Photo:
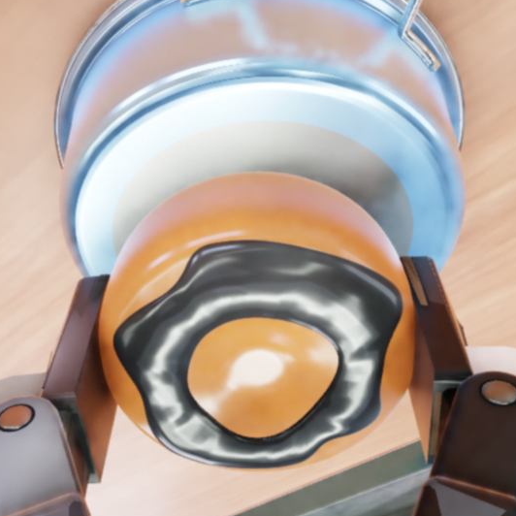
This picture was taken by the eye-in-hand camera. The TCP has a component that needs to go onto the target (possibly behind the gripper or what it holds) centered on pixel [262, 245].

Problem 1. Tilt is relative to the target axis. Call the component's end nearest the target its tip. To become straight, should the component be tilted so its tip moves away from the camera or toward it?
It should be tilted so its tip moves toward the camera.
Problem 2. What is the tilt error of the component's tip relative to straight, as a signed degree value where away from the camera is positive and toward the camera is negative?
+15°
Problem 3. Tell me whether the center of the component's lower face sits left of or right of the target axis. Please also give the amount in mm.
left, 1 mm
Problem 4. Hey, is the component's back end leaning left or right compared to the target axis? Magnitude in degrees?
left, 1°
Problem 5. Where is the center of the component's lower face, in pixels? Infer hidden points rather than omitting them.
(257, 297)
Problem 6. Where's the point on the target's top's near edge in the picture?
(257, 71)
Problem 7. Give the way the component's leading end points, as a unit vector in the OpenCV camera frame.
[0.01, -0.59, 0.81]
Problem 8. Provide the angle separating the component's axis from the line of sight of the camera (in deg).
35°
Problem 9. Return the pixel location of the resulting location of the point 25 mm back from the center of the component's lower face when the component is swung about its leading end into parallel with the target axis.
(260, 399)
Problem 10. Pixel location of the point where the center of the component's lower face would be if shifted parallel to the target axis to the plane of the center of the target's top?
(255, 246)
